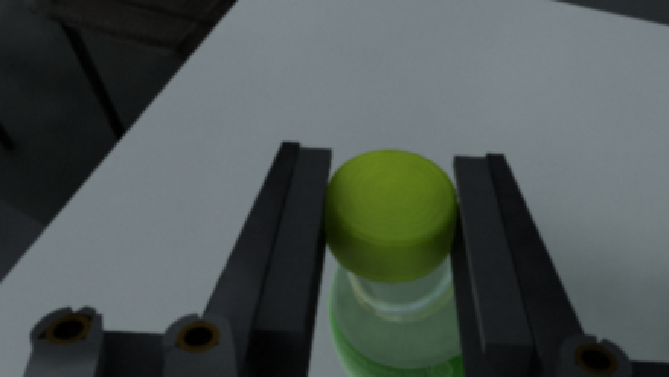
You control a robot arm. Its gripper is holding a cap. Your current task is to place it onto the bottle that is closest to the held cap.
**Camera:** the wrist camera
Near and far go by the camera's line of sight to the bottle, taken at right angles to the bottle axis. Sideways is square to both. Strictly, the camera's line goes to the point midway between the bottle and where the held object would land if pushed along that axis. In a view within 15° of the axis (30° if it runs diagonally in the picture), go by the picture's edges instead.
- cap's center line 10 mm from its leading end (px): [391, 201]
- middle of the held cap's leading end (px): [389, 229]
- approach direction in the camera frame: [0.23, 0.54, 0.81]
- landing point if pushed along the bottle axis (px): [400, 255]
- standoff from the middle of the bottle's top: 1.4 cm

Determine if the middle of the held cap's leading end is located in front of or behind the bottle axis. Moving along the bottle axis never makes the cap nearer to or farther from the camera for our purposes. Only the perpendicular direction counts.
in front

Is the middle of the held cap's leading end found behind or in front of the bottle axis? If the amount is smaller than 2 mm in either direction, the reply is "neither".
in front
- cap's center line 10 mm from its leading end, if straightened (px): [379, 209]

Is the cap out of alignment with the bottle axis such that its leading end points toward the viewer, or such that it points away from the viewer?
toward

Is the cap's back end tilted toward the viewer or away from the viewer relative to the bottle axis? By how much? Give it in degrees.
6 degrees away
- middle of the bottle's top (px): [392, 240]

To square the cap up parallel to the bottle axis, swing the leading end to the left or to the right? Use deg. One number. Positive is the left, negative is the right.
-18

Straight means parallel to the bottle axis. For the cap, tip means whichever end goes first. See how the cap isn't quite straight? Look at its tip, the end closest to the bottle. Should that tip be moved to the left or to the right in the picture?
Right
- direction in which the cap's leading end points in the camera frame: [-0.03, 0.71, 0.70]
